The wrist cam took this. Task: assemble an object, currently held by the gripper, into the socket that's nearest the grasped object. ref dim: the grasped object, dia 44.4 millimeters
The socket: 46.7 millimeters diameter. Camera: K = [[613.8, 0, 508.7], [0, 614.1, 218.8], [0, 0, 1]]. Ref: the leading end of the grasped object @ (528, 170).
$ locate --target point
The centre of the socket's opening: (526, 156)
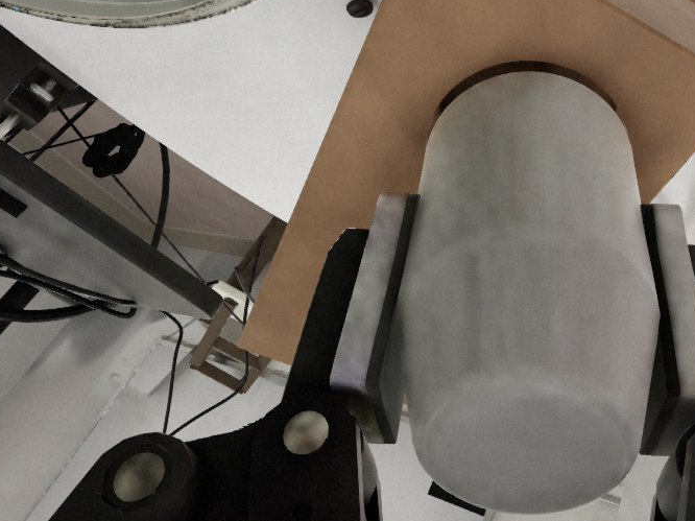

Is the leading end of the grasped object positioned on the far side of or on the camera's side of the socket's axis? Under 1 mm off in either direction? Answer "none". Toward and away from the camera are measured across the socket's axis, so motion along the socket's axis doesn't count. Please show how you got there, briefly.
Leading end at (528, 170), socket at (526, 156)
Gap along the axis ≈ 9.6 mm
Pushed straight in, it lands at (528, 146)
Its miss has a component of 9.7 px towards the camera
Scale that way ≈ 3.73 px/mm
Offset = 9.7 / 3.73 = 2.6 mm
Answer: Camera's side
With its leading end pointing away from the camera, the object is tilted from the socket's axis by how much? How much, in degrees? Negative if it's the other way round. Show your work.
If it were straight, the object would be seen about 34° from end-on
It's seen about 29° from end-on
Its back end leans 34 - 29 = 5° towards the camera, so its leading end points away from the camera
Answer: +5
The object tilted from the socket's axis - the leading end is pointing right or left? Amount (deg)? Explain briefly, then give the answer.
Leading end at (528, 170)
50 mm back along its center line: (526, 334)
If it were straight, that would be at (526, 352)
The difference has a component of 0.0 px right
At about 6.67 px/mm, that's 0.0 / 6.67 = 0.0 mm
Its back end leans asin(0.0 / 50) = 0° that way
Answer: 0°
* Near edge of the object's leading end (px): (529, 70)
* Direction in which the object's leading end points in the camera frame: [0.03, -0.55, 0.83]
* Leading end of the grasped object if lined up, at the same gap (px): (526, 180)
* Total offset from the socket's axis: 2.6 mm
